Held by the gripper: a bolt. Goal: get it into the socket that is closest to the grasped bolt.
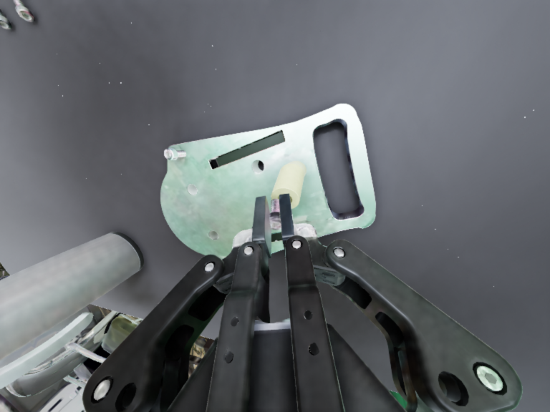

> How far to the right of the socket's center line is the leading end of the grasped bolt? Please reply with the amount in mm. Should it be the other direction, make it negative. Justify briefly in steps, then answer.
Leading end at (275, 202), socket at (284, 199)
Gap along the axis ≈ 2.1 mm
Pushed straight in, it lands at (276, 200)
Its miss has a component of 8.0 px to the left
Scale that way ≈ 1.24 px/mm
Offset = 8.0 / 1.24 = 6.5 mm
Answer: -6.5
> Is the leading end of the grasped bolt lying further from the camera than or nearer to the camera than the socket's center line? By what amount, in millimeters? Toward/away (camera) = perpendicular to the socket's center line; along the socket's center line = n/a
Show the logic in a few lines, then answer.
Leading end at (275, 202), socket at (284, 199)
Gap along the axis ≈ 2.1 mm
Pushed straight in, it lands at (276, 200)
Its miss has a component of 3.5 px further from the camera
Scale that way ≈ 0.88 px/mm
Offset = 3.5 / 0.88 = 4.0 mm
Answer: further, 4.0 mm
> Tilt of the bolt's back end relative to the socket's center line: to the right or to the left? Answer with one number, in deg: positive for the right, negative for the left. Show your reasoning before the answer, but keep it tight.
Leading end at (275, 202)
20 mm back along its center line: (276, 221)
If it were straight, that would be at (269, 221)
The difference has a component of 6.6 px to the right
At about 1.39 px/mm, that's 6.6 / 1.39 = 4.7 mm
Its back end leans asin(4.7 / 20) = 14° that way, so its leading end points to the left
Answer: 14
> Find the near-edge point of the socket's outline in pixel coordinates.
(286, 194)
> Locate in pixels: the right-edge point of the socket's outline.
(292, 201)
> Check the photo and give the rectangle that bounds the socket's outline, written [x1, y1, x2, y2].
[277, 193, 292, 204]
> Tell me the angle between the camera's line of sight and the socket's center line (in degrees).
44 degrees
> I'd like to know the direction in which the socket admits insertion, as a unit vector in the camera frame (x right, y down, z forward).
[0.23, -0.70, 0.68]
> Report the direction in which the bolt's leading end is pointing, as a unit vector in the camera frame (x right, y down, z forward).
[-0.02, -0.70, 0.71]
